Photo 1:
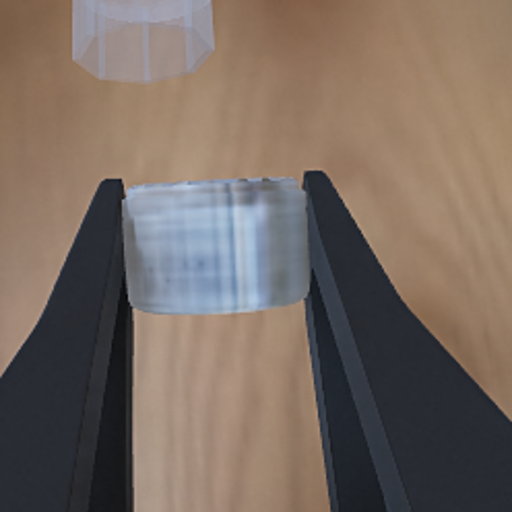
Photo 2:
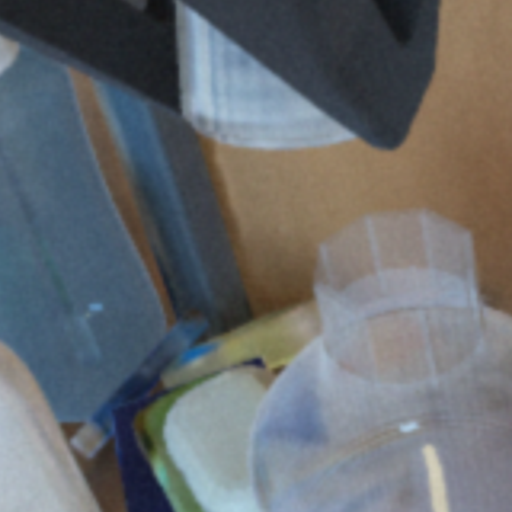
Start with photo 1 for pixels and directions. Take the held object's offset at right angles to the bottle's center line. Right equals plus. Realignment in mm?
-10 mm

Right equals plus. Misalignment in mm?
10 mm

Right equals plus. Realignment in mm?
-10 mm

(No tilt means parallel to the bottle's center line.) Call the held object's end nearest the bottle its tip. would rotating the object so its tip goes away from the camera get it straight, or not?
yes

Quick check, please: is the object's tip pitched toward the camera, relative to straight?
Yes

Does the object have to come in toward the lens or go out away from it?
out

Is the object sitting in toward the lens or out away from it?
in

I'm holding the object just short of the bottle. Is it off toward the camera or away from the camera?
It's off toward the camera.
